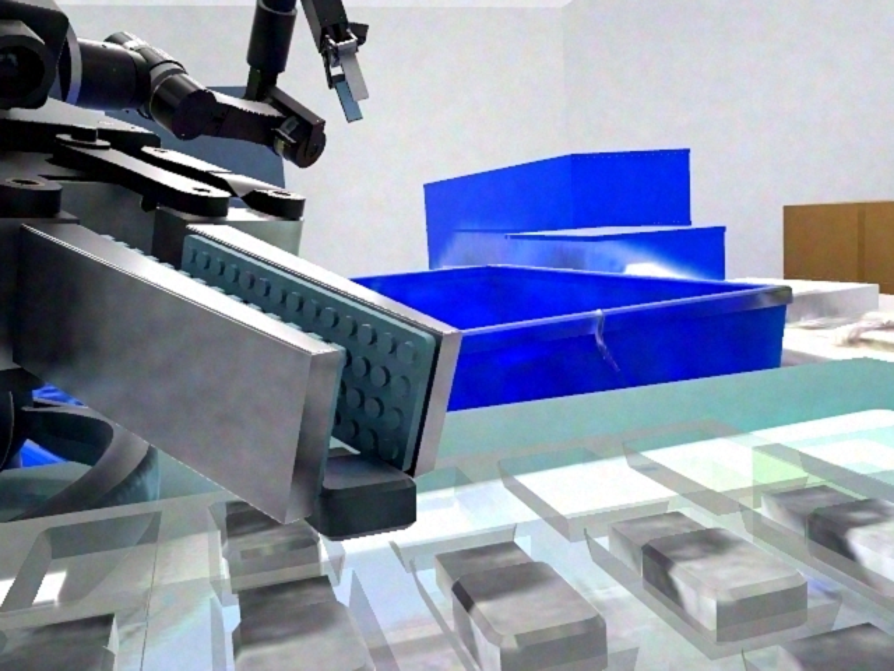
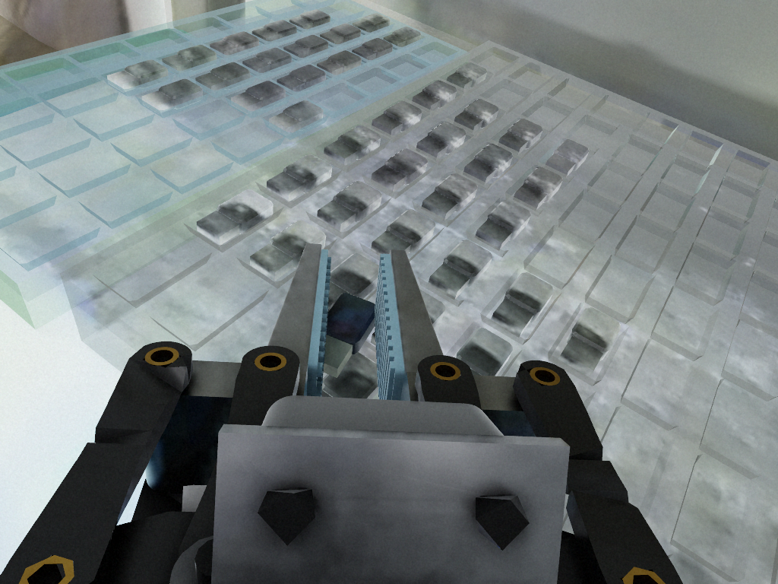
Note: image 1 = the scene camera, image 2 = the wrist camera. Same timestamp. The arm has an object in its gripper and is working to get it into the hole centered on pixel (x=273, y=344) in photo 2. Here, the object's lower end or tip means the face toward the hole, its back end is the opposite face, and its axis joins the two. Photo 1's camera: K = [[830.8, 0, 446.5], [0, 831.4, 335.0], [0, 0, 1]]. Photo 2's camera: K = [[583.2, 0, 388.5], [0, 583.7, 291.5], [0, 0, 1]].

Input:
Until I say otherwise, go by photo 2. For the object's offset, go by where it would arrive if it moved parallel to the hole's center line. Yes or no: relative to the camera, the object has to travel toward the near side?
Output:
No
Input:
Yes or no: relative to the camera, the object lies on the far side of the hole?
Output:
No
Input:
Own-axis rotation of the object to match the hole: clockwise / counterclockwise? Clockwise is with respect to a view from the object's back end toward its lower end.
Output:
Clockwise
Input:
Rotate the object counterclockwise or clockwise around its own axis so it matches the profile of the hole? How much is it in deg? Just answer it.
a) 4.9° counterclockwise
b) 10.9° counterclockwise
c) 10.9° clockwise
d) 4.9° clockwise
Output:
c
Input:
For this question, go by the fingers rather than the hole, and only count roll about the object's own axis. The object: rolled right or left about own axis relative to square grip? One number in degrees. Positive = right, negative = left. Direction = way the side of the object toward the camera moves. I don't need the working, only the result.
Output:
-24.6
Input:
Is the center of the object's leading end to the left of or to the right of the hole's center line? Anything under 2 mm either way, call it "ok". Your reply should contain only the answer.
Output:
Right
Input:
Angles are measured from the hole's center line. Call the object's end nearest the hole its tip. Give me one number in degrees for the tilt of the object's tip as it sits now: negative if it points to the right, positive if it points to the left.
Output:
-3.6°
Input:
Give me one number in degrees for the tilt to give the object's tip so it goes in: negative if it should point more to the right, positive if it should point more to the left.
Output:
+3.6°
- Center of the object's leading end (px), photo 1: (339, 508)
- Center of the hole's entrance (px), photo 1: (431, 501)
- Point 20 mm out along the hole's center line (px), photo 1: (423, 387)
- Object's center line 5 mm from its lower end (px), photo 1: (338, 476)
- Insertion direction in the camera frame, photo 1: [0.06, 0.99, 0.14]
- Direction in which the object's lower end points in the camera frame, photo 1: [0.01, 0.99, 0.11]
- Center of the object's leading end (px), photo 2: (340, 340)
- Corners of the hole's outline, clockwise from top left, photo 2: (210, 360), (286, 300), (331, 329), (258, 395)
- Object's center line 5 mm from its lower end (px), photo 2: (341, 330)
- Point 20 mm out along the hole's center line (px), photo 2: (275, 301)
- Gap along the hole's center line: 6 mm
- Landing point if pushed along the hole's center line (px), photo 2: (338, 351)
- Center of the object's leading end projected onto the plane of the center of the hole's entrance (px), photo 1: (342, 543)
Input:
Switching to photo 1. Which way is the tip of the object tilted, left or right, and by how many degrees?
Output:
Left, 3.2 degrees
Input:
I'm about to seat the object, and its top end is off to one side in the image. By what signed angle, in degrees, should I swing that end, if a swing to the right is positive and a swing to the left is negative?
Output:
-3.2°
